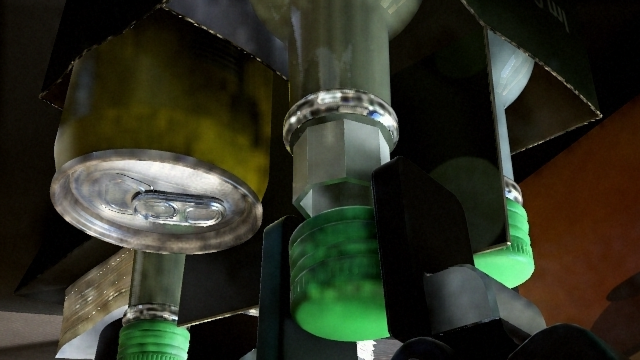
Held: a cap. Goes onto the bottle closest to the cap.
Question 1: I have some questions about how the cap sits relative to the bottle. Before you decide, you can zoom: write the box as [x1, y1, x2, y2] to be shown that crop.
[220, 100, 480, 360]
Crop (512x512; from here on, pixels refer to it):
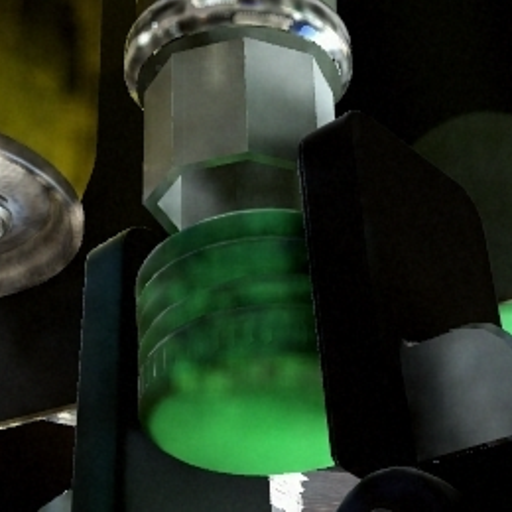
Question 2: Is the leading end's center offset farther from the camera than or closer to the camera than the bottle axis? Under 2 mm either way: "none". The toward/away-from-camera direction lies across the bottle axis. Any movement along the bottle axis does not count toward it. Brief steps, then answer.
Leading end at (261,272), bottle at (243,204)
Gap along the axis ≈ 7.2 mm
Pushed straight on, it lands at (259,211)
Its miss has a component of 6.9 px farther from the camera
Scale that way ≈ 4.66 px/mm
Offset = 6.9 / 4.66 = 1.5 mm
Answer: none
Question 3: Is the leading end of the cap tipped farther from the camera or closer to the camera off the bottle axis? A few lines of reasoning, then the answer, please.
If it were straight, the cap would be seen about 64° from end-on
It's seen about 57° from end-on
Its tail end leans 64 - 57 = 7° closer to the camera, so its leading end points farther from the camera
Answer: Farther
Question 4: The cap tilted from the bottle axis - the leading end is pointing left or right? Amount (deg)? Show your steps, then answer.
Leading end at (261,272)
10 mm back along its center line: (266,358)
If it were straight, that would be at (265,363)
The difference has a component of 2.1 px right
At about 10.19 px/mm, that's 2.1 / 10.19 = 0.2 mm
Its tail end leans asin(0.2 / 10) = 1° that way, so its leading end points left
Answer: Left, 1°
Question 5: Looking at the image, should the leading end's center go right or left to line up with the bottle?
Left
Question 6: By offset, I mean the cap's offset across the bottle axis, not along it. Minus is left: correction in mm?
-1.7 mm
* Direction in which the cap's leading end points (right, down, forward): [-0.02, -0.79, 0.61]
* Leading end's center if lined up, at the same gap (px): (245,266)
